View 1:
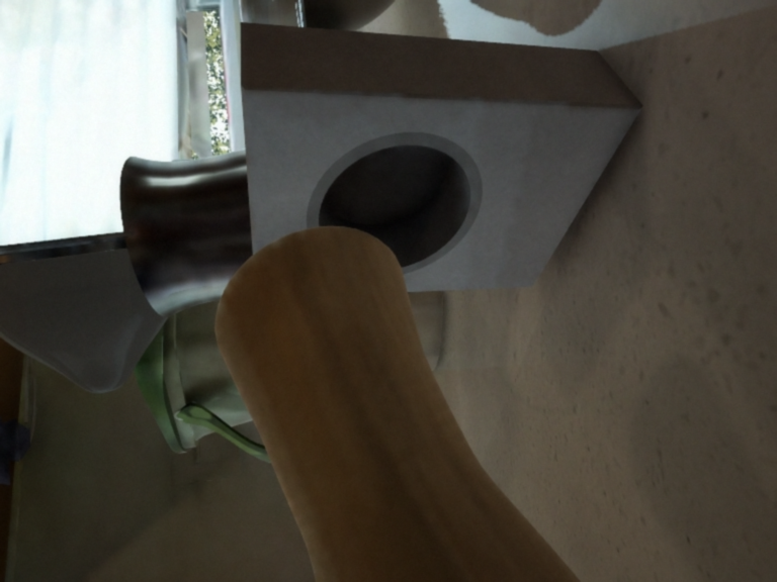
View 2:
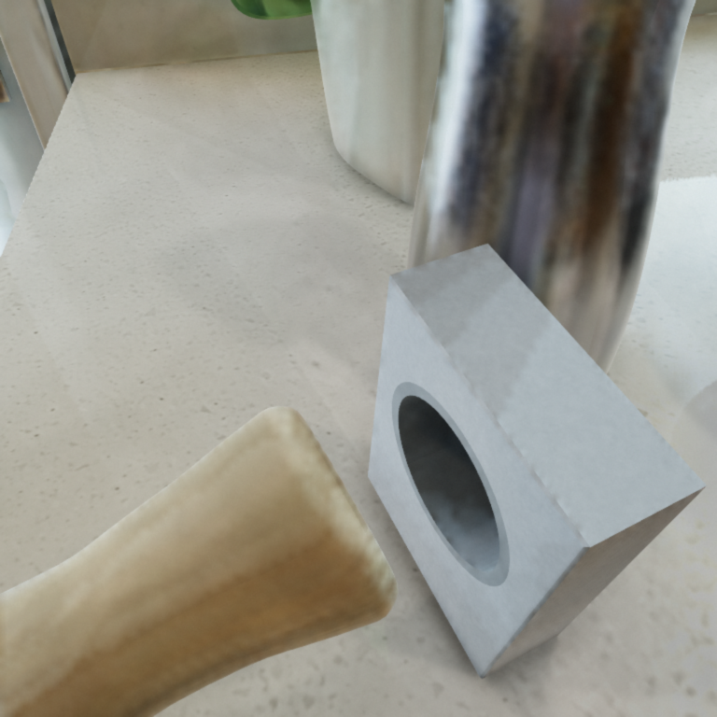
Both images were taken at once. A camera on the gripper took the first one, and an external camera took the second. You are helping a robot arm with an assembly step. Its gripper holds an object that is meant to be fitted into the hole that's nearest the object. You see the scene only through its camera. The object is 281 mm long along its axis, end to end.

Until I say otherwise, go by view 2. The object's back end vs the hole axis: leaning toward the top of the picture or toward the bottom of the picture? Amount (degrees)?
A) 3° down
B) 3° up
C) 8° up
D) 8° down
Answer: D

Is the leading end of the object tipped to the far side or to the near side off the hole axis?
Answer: near side

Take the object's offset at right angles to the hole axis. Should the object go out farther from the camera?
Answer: Yes

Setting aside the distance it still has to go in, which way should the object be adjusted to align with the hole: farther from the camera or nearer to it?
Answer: Farther

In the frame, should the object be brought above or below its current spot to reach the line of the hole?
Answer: Below
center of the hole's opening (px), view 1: [395, 215]
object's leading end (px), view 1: [305, 294]
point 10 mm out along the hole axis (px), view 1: [402, 242]
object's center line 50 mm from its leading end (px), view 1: [400, 512]
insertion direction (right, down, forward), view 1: [-0.18, -0.79, 0.59]
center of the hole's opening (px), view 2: [443, 481]
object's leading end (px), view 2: [347, 493]
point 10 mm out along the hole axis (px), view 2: [408, 497]
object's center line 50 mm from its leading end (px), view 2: [115, 636]
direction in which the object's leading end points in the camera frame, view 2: [0.86, -0.50, 0.15]
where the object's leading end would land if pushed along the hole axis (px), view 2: [473, 439]
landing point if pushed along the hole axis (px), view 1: [296, 203]
